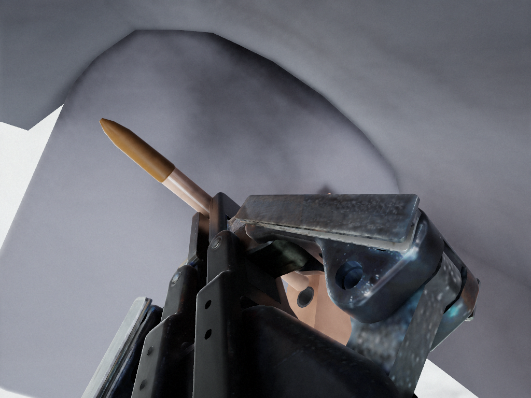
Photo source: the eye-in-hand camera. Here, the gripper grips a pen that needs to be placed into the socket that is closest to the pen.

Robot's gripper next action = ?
Swing the pen's tail end 2.7 degrees down in the image, pivoting on its leading end. Move the pen 5.0 mm down in the image. Then push it straight in.

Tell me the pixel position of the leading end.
[303, 284]

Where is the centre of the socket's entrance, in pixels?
[305, 296]

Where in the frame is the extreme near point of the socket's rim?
[310, 300]

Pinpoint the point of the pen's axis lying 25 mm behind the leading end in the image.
[272, 259]

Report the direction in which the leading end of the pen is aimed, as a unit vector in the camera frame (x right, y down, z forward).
[0.69, 0.63, 0.36]

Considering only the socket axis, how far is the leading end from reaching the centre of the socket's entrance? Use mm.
5.7 mm

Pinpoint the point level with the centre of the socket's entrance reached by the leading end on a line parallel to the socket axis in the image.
[310, 289]

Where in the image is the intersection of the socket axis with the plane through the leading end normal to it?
[298, 291]
